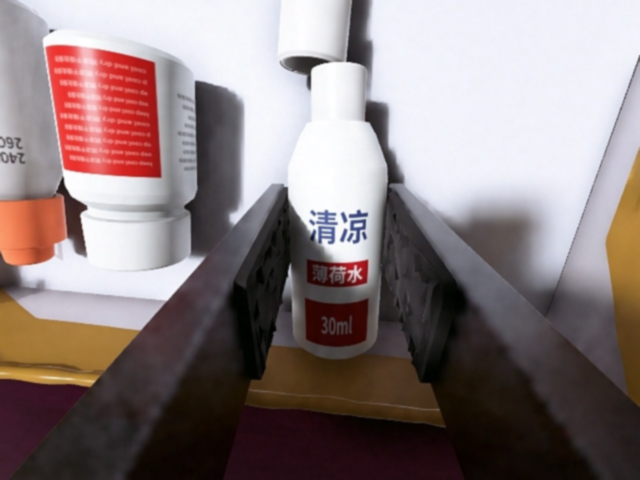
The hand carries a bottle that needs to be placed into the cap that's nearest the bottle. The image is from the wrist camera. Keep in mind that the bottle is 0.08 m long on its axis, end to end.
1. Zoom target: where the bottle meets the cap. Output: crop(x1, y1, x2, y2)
crop(210, 30, 450, 270)
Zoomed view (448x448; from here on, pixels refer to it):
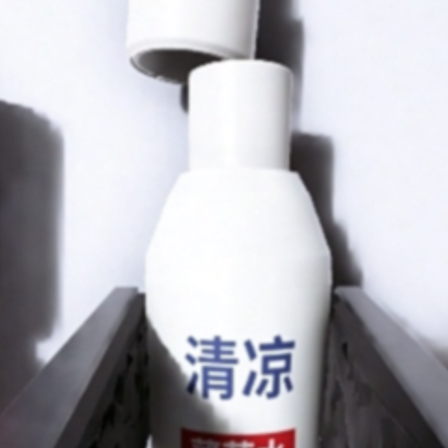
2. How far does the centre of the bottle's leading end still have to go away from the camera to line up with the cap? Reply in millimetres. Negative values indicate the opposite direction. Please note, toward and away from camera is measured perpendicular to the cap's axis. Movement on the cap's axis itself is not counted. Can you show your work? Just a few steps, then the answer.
Leading end at (240, 74), cap at (189, 69)
Gap along the axis ≈ 1.3 mm
Pushed straight in, it lands at (241, 64)
Its miss has a component of 11.3 px nearer to the camera
Scale that way ≈ 2.25 px/mm
Offset = 11.3 / 2.25 = 5.0 mm
Answer: 5.0
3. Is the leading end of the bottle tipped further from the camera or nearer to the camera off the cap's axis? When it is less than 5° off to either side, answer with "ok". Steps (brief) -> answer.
Leading end at (240, 74)
50 mm back along its center line: (235, 414)
If it were straight, that would be at (204, 414)
The difference has a component of 1.5 px further from the camera
At about 1.94 px/mm, that's 1.5 / 1.94 = 0.8 mm
Its rear end leans asin(0.8 / 50) = 1° that way, so its leading end points nearer to the camera
Answer: ok
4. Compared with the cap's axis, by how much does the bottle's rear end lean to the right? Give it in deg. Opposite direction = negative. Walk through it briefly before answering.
Leading end at (240, 74)
50 mm back along its center line: (235, 414)
If it were straight, that would be at (204, 414)
The difference has a component of 30.9 px to the right
At about 6.0 px/mm, that's 30.9 / 6.0 = 5.1 mm
Its rear end leans asin(5.1 / 50) = 6° that way, so its leading end points to the left
Answer: 6
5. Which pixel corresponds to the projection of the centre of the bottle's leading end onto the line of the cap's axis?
(188, 79)
